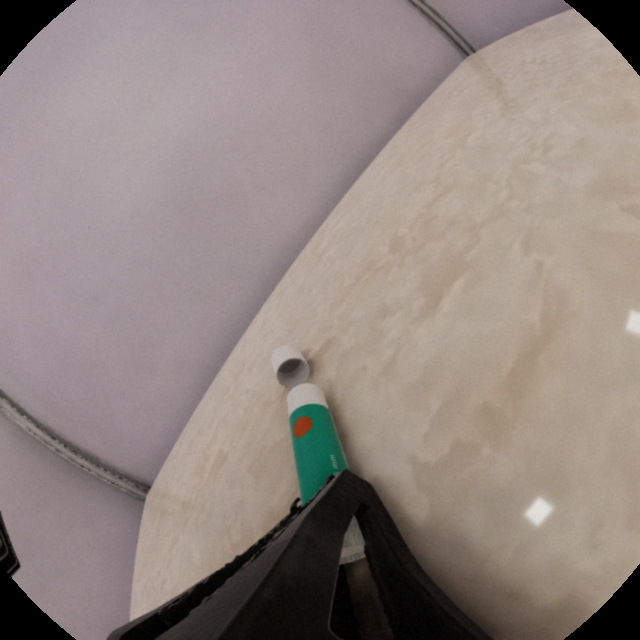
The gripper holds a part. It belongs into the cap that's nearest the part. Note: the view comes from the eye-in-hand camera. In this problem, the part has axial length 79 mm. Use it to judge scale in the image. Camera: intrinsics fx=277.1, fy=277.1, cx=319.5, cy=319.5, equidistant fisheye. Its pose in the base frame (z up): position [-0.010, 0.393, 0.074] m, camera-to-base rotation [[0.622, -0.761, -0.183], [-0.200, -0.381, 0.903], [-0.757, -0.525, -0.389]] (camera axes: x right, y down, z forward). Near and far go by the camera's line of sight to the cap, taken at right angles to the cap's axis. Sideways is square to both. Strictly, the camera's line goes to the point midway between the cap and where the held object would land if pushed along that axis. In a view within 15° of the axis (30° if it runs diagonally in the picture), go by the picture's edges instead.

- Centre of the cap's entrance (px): [293, 373]
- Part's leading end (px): [305, 397]
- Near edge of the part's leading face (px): [298, 384]
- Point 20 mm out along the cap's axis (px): [302, 391]
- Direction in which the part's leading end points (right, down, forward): [-0.18, -0.39, 0.90]
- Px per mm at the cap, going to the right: 1.8
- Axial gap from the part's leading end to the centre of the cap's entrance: 0.024 m
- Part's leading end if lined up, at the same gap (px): [303, 394]
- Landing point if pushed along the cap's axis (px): [294, 376]
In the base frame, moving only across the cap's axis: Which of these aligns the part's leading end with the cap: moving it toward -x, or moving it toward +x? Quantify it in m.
0.001 m +x
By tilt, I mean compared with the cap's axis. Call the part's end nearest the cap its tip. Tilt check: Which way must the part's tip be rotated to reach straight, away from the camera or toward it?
The tip must be rotated 5° away from the camera.
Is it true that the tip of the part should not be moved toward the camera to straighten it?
Yes
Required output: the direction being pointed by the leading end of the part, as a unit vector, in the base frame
[0.02, 1.00, -0.01]
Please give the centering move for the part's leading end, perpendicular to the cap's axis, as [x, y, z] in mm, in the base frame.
[0.9, 0.1, 1.6]
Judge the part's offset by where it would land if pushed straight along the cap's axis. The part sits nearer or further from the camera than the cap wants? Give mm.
Further, 2 mm.
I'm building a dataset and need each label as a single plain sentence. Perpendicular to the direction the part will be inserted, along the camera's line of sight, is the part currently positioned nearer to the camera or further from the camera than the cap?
It is positioned further from the camera.
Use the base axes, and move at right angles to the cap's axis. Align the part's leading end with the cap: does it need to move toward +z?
Yes
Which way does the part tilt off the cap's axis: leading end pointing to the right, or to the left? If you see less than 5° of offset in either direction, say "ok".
Right
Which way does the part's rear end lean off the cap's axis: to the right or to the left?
Left
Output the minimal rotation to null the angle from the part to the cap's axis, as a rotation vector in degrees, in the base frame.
[1, 0, 10]
